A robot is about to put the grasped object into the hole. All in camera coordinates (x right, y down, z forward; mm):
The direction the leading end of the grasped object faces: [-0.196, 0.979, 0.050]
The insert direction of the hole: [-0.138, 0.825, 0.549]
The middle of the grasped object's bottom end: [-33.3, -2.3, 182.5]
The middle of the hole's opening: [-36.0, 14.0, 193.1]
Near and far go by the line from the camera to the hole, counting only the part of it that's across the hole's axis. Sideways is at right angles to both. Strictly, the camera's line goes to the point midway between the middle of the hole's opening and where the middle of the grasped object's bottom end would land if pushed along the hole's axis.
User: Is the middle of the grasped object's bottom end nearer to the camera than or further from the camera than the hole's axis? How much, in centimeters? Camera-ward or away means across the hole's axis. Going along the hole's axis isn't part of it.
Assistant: 0.0 cm
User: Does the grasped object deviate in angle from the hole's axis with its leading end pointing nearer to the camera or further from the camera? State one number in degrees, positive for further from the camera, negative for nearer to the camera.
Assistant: -29.5
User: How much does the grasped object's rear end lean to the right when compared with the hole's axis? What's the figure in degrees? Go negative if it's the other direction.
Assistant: 8.0
